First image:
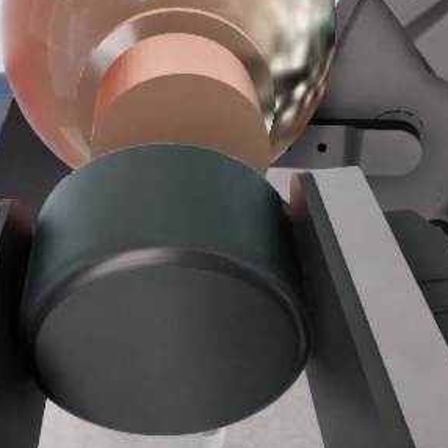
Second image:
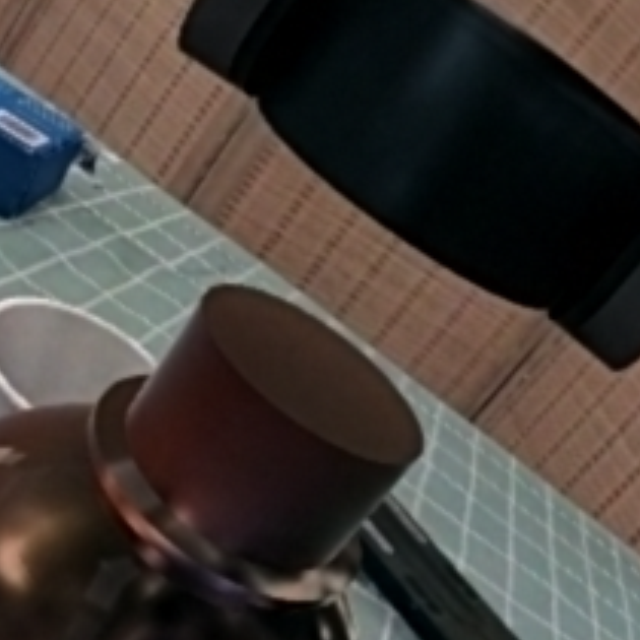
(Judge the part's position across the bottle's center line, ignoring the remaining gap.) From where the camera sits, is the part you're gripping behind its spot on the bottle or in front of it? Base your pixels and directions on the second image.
In front
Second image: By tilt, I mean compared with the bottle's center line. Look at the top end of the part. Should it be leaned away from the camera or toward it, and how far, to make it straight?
Away from the camera, 3.2 degrees
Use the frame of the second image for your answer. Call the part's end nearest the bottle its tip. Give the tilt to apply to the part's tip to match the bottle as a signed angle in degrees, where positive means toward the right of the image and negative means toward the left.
-1.6°
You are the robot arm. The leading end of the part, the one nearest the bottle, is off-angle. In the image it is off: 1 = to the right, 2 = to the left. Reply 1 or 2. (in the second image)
1
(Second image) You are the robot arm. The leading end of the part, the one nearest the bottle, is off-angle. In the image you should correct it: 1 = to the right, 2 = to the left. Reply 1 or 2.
2
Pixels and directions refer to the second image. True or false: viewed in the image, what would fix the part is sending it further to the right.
True
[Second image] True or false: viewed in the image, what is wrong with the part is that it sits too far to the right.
False
